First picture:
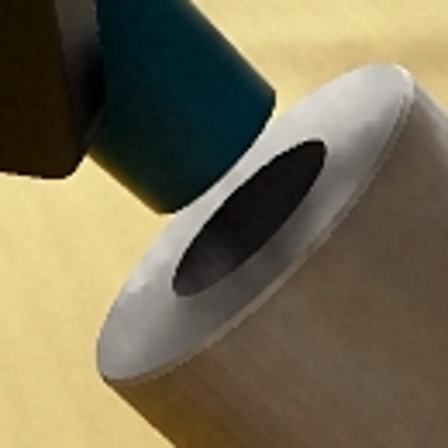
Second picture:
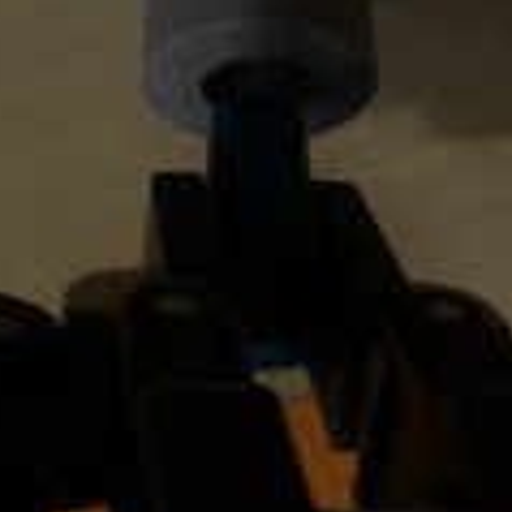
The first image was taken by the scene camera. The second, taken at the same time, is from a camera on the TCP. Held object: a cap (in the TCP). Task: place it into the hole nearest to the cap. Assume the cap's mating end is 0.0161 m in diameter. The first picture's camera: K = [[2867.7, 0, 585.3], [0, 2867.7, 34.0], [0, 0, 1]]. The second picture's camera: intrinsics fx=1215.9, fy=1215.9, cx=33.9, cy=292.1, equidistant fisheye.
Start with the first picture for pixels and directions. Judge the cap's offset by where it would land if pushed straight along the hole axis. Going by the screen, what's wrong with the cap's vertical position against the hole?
It's high
